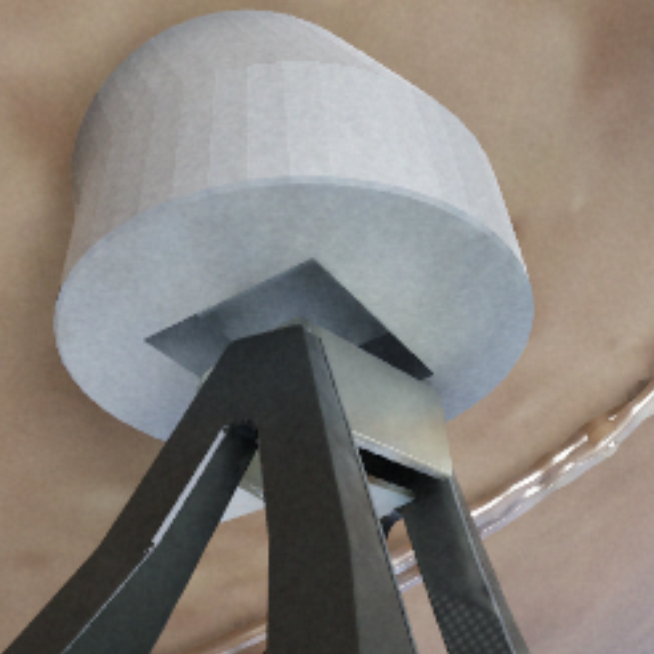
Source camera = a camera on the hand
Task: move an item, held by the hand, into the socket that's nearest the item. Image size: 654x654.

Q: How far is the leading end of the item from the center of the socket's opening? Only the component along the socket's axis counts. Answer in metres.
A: 0.0007 m

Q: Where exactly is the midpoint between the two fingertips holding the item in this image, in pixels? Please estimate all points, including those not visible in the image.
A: (347, 392)

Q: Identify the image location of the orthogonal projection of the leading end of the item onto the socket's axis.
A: (295, 362)

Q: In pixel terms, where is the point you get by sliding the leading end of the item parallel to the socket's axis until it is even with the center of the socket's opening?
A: (319, 376)

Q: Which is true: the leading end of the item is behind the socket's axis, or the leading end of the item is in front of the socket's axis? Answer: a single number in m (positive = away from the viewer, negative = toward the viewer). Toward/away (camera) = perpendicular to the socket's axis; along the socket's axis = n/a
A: 0.0055

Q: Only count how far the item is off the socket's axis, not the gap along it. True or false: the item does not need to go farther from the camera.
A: True

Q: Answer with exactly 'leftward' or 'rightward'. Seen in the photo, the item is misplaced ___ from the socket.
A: rightward

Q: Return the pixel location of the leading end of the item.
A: (320, 379)

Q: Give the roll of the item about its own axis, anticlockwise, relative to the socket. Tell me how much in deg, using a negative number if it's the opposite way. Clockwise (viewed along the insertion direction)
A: 11

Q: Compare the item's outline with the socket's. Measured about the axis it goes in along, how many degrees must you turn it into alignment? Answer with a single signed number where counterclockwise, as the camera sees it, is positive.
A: -11 degrees

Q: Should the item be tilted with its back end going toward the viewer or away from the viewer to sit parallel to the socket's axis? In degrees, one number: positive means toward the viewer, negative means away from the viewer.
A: 1
